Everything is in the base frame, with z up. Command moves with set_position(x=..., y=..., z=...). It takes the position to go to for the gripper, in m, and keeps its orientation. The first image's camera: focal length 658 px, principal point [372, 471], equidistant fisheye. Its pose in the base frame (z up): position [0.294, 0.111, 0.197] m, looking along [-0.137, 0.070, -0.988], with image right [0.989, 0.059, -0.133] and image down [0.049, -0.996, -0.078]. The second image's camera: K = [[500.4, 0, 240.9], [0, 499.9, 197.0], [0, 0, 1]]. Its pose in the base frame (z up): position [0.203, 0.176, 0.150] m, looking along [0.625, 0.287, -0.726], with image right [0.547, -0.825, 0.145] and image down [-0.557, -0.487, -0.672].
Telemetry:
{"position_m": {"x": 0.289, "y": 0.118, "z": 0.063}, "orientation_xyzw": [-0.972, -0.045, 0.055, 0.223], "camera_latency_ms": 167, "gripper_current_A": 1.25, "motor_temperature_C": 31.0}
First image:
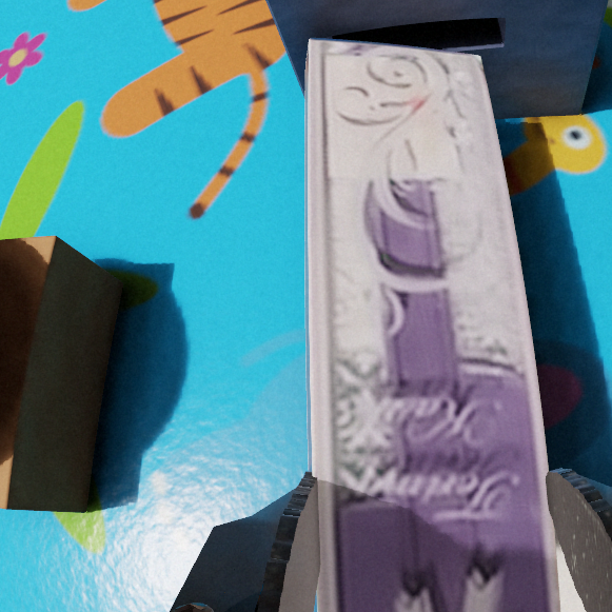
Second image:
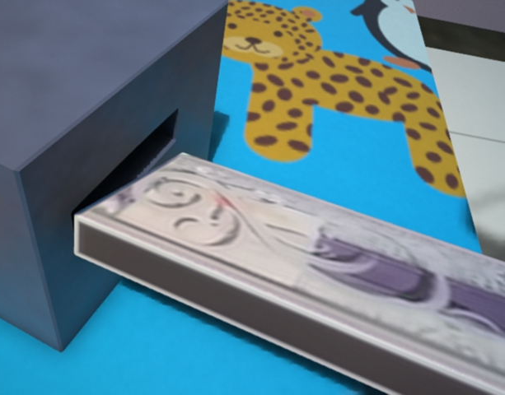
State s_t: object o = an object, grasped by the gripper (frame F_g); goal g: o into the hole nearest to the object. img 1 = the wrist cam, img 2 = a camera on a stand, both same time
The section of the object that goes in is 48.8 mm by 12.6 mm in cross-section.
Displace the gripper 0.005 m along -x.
set_position(x=0.284, y=0.118, z=0.063)
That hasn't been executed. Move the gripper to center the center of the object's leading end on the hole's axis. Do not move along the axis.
set_position(x=0.296, y=0.119, z=0.063)
